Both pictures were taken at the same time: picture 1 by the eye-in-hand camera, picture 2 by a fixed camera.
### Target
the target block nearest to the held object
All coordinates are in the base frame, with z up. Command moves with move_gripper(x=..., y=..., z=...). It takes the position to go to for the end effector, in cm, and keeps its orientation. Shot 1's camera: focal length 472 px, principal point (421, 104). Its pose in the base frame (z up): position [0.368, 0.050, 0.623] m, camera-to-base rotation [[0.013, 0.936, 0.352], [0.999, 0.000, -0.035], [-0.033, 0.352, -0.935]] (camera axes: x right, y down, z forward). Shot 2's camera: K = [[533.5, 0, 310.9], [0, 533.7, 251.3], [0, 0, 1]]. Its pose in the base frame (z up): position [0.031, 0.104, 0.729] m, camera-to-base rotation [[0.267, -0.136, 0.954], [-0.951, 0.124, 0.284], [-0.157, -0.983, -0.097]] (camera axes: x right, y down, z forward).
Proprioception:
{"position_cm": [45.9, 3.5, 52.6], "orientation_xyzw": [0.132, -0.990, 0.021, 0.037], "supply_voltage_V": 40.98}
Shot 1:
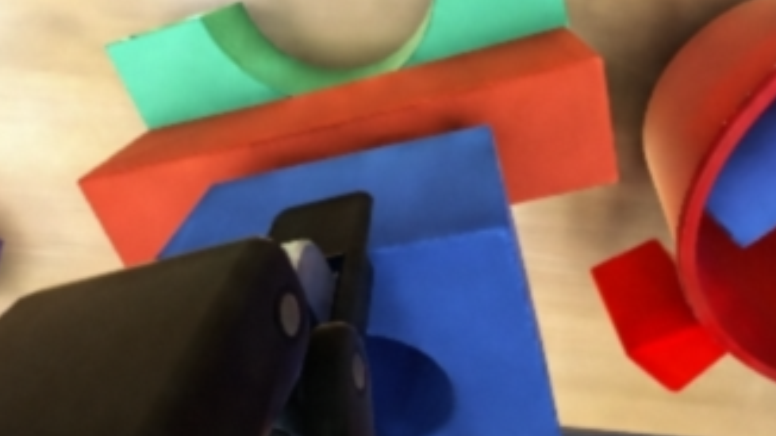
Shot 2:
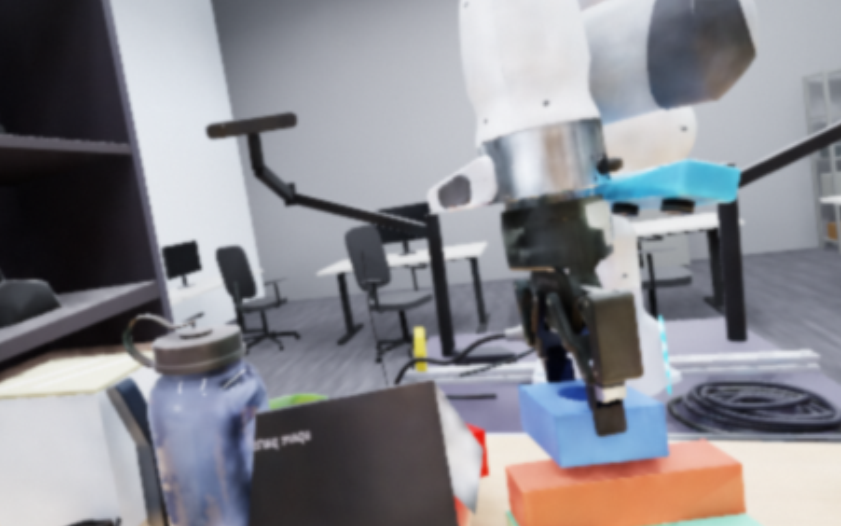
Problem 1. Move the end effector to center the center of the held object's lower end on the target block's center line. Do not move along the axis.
move_gripper(x=43.6, y=2.3, z=52.6)

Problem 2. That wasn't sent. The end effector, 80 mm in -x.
move_gripper(x=37.9, y=3.5, z=52.6)

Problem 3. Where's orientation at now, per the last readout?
[0.132, -0.990, 0.021, 0.037]
